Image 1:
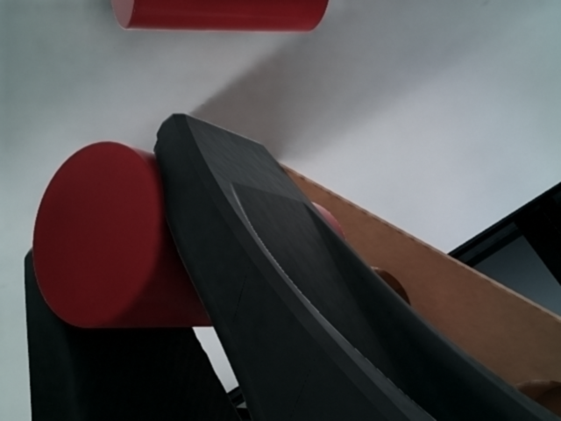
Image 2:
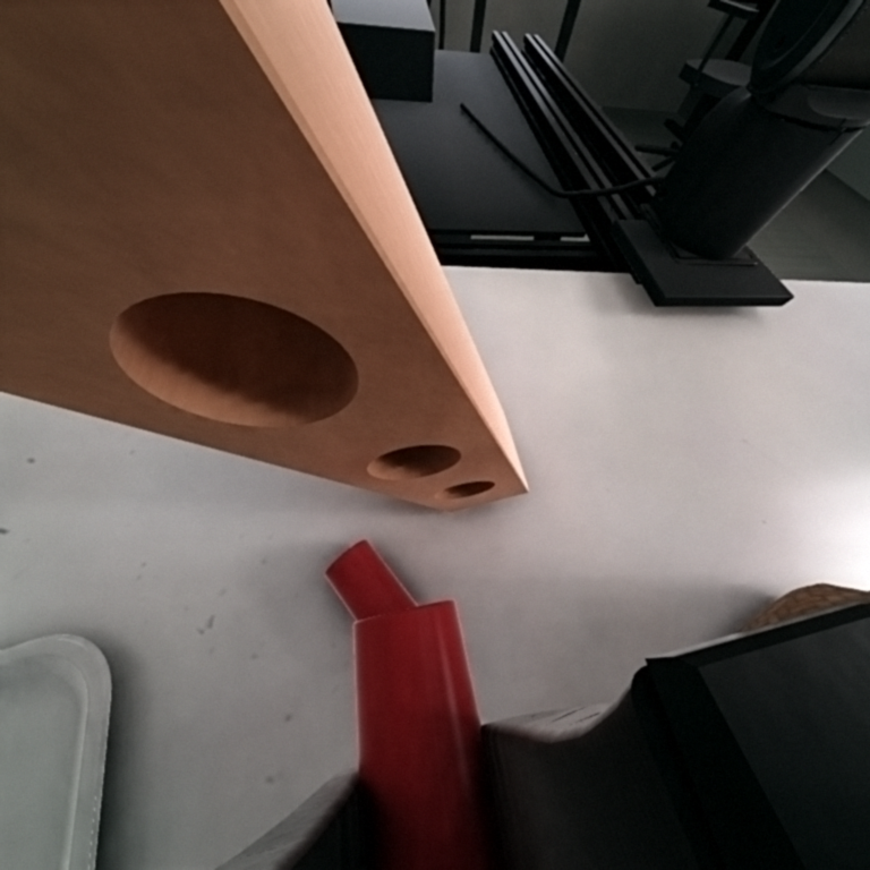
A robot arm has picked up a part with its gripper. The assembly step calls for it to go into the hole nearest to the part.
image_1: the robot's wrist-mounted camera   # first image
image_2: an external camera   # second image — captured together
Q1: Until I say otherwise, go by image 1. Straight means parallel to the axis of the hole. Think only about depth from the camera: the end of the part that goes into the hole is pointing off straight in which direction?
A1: Away from the camera
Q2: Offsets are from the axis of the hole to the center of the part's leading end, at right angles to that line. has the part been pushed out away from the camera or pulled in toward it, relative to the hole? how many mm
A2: pulled in toward the camera, 2.0 mm
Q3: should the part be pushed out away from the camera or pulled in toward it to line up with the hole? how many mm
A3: pushed out away from the camera, 2.0 mm
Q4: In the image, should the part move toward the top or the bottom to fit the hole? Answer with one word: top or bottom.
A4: bottom
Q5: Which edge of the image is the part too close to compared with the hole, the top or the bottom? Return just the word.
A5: top
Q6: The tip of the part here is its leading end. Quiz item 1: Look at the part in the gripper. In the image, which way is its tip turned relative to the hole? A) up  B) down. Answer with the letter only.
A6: A
